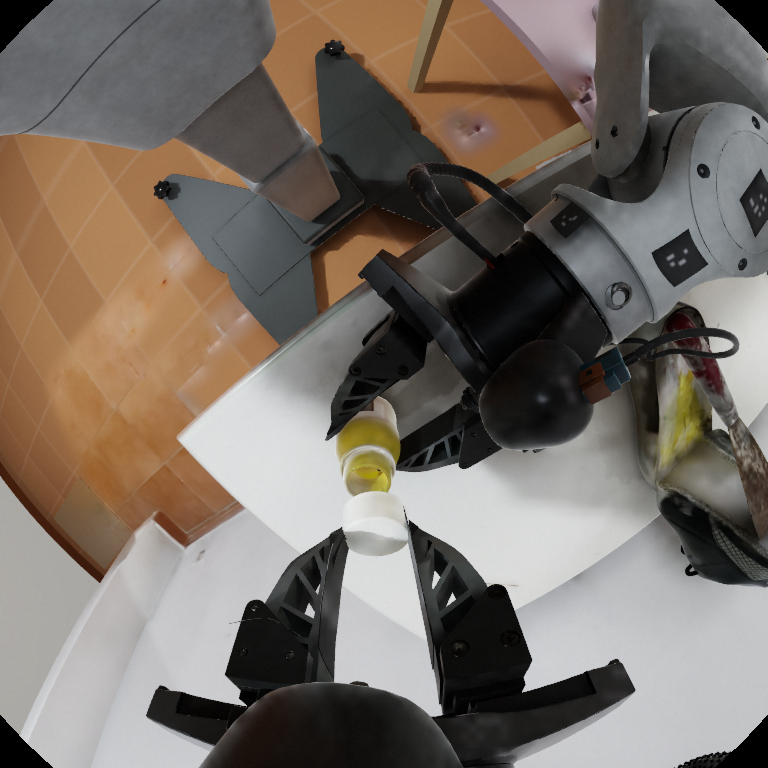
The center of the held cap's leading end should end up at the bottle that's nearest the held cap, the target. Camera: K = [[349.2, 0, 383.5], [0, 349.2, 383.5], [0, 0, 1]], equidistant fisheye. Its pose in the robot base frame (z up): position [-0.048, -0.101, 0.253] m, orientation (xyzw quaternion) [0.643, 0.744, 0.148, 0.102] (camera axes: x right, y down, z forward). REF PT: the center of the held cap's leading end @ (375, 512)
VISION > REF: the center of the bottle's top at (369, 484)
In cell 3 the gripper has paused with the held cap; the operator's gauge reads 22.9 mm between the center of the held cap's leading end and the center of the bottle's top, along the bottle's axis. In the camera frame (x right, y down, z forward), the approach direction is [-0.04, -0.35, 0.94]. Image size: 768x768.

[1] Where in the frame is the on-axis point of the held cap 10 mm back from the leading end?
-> (375, 528)
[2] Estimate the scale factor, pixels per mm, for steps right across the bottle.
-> 1.8
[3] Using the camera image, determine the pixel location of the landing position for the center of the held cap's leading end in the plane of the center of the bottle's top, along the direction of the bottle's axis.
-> (374, 484)
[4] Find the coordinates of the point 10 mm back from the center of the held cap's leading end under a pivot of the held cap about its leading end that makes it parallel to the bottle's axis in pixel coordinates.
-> (375, 526)
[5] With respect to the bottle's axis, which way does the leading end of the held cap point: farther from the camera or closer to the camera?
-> Closer
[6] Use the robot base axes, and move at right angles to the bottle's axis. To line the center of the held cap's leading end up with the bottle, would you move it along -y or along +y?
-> -y
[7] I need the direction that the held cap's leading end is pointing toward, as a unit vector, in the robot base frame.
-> [-0.13, -0.03, -0.99]
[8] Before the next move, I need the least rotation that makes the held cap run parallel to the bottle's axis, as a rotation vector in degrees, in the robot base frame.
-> [1, -8, 0]
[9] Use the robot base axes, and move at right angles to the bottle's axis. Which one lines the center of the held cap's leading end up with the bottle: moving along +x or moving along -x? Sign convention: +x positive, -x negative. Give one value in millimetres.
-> 0.4
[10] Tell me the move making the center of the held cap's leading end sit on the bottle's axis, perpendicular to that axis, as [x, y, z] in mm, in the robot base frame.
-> [0.4, -2.9, 0.0]
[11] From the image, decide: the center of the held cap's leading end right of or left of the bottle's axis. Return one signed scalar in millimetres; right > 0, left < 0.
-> 2.9
